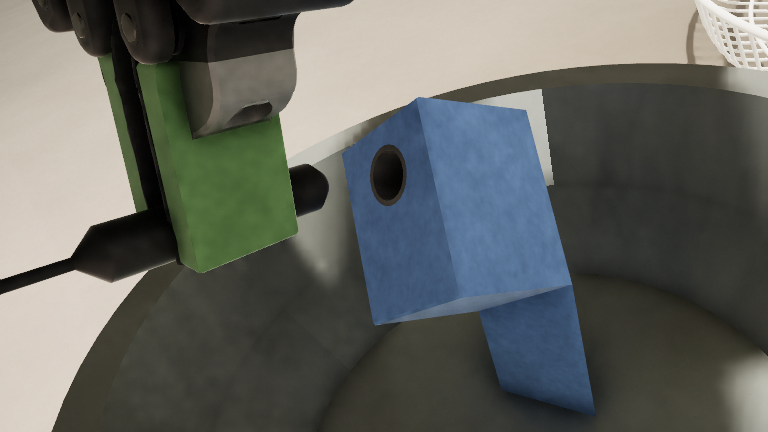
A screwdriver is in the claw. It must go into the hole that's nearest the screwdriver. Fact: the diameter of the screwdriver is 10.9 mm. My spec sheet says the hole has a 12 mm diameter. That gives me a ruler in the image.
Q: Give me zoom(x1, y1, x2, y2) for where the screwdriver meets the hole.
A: zoom(250, 120, 430, 300)
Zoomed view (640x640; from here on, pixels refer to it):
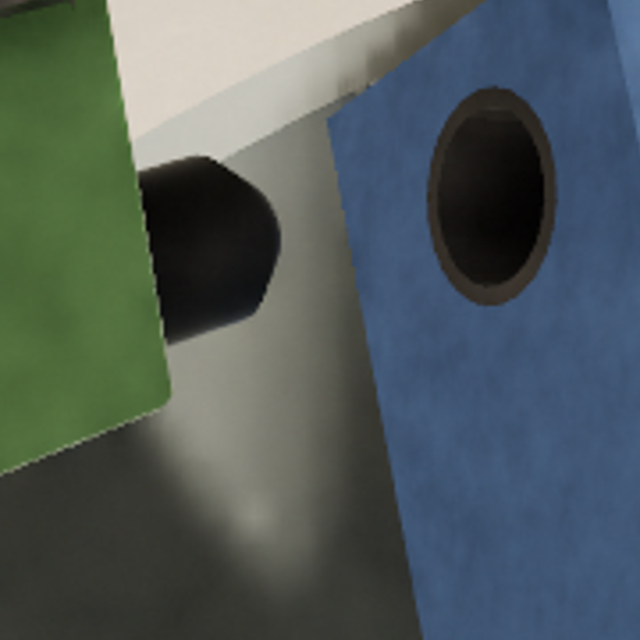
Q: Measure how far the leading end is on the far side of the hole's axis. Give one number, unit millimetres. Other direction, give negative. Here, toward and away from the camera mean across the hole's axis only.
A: 3
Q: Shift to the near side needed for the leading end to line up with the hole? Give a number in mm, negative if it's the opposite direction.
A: 3
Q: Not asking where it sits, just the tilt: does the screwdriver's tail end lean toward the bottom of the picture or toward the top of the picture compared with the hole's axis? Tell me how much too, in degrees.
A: 15.6° down
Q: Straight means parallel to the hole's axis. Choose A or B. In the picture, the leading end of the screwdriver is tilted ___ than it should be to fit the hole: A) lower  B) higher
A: B
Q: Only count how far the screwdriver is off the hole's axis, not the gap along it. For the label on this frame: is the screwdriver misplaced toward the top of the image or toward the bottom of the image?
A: Bottom
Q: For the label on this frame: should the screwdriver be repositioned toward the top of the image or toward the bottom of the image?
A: Top
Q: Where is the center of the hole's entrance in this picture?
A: (489, 196)
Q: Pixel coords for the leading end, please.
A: (252, 226)
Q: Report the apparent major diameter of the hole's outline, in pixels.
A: 181
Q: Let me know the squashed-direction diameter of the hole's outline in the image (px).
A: 107
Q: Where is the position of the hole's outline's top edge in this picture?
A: (491, 106)
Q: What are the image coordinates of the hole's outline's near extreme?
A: (544, 197)
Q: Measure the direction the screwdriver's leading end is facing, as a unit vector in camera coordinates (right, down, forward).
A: [0.73, -0.29, 0.62]
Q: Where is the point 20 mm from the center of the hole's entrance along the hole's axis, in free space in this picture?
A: (229, 189)
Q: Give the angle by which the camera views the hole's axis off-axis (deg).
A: 53.7
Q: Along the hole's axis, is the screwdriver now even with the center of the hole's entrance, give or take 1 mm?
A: no
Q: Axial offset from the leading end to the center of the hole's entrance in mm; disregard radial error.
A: 16 mm
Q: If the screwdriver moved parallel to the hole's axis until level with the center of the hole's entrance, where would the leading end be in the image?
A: (458, 230)
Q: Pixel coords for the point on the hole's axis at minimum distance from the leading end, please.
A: (280, 190)
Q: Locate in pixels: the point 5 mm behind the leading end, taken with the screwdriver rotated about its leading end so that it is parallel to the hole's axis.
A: (183, 225)
